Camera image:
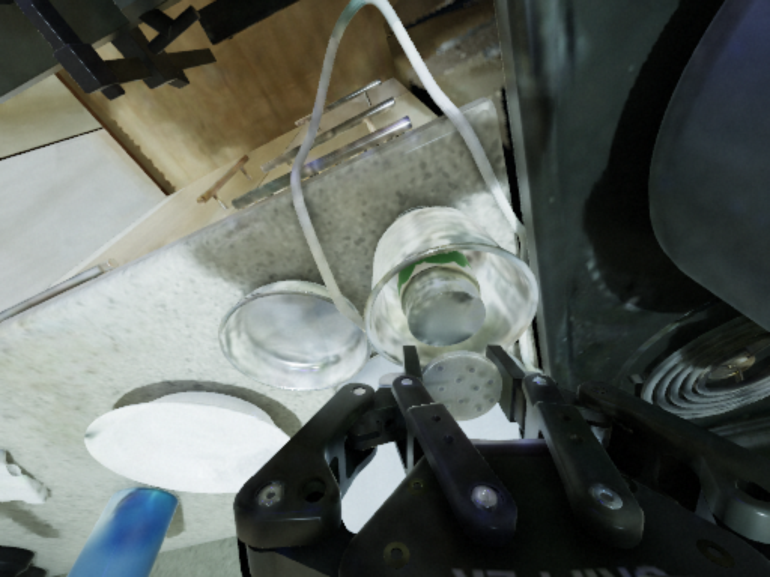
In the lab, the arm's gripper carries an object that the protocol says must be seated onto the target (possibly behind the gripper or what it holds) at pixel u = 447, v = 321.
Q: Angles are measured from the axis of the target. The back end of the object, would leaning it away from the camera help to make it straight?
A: Yes
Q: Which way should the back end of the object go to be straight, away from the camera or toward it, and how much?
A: Away from the camera, 16.2 degrees.
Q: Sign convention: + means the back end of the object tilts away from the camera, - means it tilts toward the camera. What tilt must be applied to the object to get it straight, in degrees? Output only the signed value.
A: +16.2
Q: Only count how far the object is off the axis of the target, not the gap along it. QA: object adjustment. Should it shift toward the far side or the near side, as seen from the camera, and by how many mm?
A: Near side, 13.1 mm
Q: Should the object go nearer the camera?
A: Yes
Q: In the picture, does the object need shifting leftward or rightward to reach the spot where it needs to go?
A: It needs shifting rightward.
